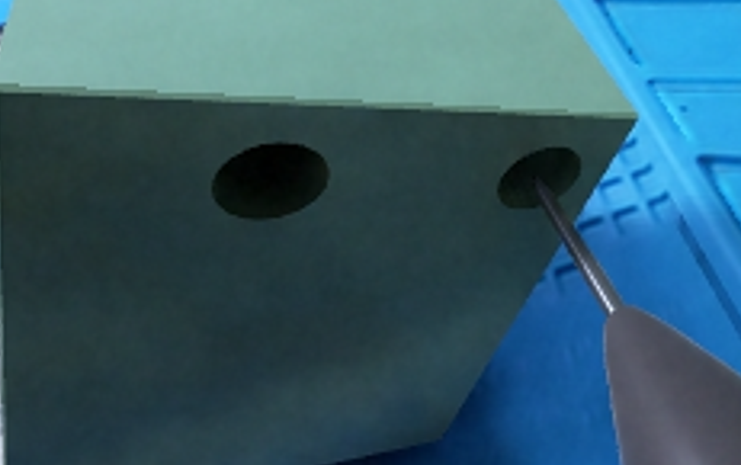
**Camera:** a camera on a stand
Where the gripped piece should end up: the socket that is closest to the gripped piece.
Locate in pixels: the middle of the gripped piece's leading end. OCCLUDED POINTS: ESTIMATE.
(534,179)

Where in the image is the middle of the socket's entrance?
(540,179)

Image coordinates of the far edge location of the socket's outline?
(551,201)

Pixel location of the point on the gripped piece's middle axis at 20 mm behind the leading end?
(606,294)

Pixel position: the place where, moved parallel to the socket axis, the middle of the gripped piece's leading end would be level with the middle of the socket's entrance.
(532,174)

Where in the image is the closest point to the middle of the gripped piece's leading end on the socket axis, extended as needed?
(542,183)

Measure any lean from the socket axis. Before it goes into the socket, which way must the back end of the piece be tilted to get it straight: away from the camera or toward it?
The back end must be tilted 19° away from the camera.

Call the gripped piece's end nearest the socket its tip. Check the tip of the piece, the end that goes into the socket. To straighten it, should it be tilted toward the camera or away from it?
Toward the camera

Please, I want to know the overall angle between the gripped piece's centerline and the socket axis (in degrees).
19
